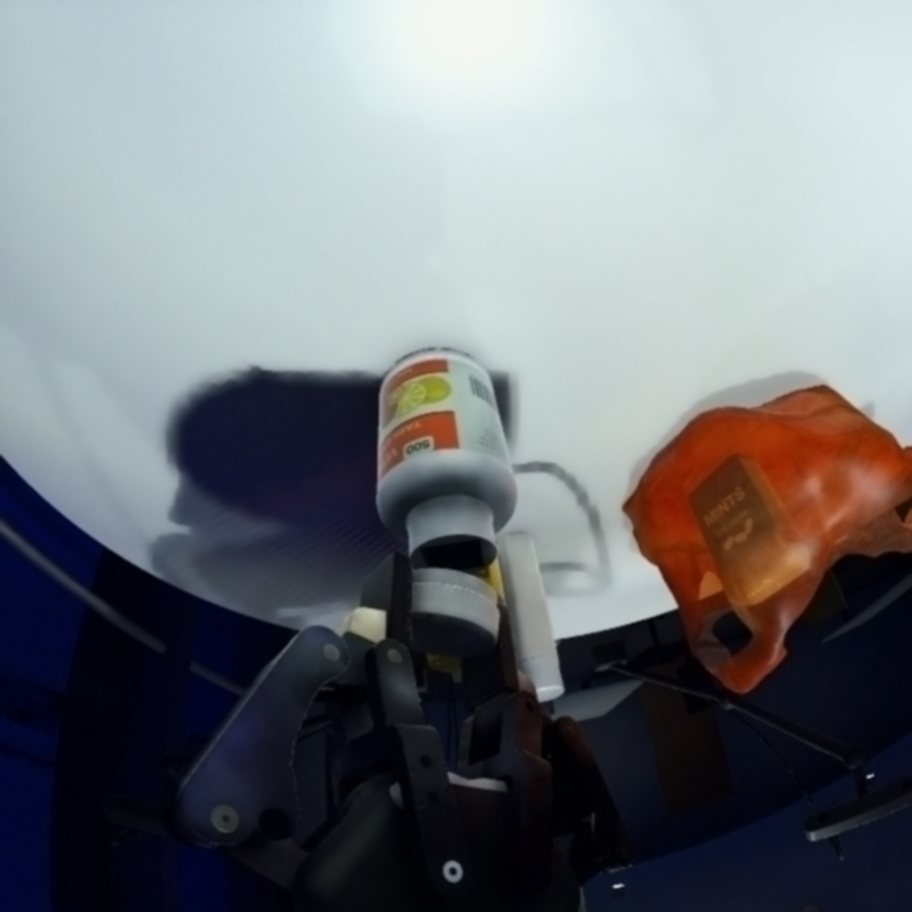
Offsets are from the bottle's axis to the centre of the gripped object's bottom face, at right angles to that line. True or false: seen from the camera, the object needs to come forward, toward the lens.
True

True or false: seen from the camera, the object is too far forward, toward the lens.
False

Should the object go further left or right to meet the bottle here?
right

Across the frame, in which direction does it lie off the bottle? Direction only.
left

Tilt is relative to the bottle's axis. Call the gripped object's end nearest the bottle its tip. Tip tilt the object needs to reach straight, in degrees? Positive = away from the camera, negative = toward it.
-3°

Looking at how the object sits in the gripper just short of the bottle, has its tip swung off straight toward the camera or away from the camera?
Its tip has swung 3° away from the camera.

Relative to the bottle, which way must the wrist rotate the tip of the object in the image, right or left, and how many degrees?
Left, 13 degrees

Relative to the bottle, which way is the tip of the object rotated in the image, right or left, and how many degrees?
Right, 13 degrees

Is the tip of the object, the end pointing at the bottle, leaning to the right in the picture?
Yes
